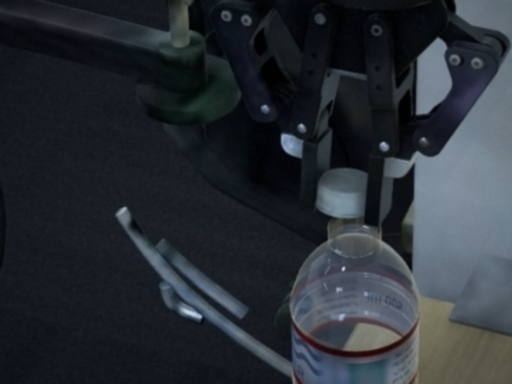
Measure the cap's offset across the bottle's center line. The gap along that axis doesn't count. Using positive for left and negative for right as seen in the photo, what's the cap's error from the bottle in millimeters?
+4.2 mm

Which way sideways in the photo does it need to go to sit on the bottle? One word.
right

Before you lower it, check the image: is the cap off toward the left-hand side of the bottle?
Yes

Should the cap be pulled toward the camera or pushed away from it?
pulled

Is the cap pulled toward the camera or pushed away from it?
pushed

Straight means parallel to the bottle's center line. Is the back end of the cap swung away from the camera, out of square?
Yes

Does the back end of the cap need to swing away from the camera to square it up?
No

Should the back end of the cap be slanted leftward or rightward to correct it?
It should be slanted leftward.

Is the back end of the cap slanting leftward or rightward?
It slants rightward.

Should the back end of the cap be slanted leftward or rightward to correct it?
It should be slanted leftward.
